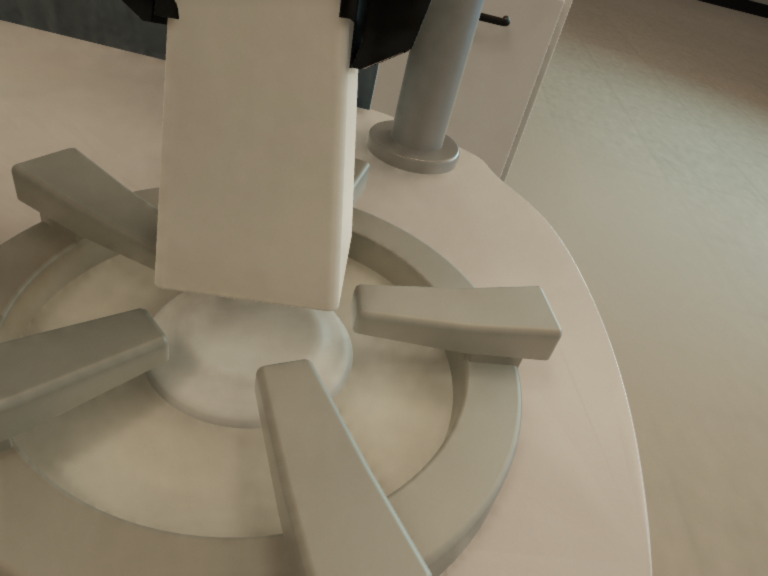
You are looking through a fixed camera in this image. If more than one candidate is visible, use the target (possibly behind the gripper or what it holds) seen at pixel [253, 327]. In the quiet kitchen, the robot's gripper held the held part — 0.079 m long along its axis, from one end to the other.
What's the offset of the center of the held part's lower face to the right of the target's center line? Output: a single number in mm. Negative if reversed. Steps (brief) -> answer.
Bottom at (264, 258), target at (253, 327)
Gap along the axis ≈ 17.3 mm
Pushed straight on, it lands at (259, 315)
Its miss has a component of 5.3 px to the right
Scale that way ≈ 4.32 px/mm
Offset = 5.3 / 4.32 = 1.2 mm
=> +1.2
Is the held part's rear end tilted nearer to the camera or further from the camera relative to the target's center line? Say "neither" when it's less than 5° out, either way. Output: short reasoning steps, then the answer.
If it were straight, the held part would be seen about 53° from end-on
It's seen about 61° from end-on
Its rear end leans 61 - 53 = 8° further from the camera, so its bottom points nearer to the camera
=> further
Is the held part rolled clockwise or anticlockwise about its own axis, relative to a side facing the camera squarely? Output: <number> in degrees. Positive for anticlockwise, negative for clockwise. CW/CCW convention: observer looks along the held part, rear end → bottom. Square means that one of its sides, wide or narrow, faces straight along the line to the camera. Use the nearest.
-11
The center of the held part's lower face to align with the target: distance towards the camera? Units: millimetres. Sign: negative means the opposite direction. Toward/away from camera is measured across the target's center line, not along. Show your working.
Bottom at (264, 258), target at (253, 327)
Gap along the axis ≈ 17.3 mm
Pushed straight on, it lands at (259, 315)
Its miss has a component of 12.7 px further from the camera
Scale that way ≈ 2.88 px/mm
Offset = 12.7 / 2.88 = 4.4 mm
=> +4.4
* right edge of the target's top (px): (327, 333)
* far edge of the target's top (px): (257, 281)
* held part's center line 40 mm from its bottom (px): (272, 69)
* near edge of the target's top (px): (247, 385)
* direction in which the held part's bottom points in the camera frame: [-0.14, 0.85, 0.51]
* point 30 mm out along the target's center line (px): (262, 220)
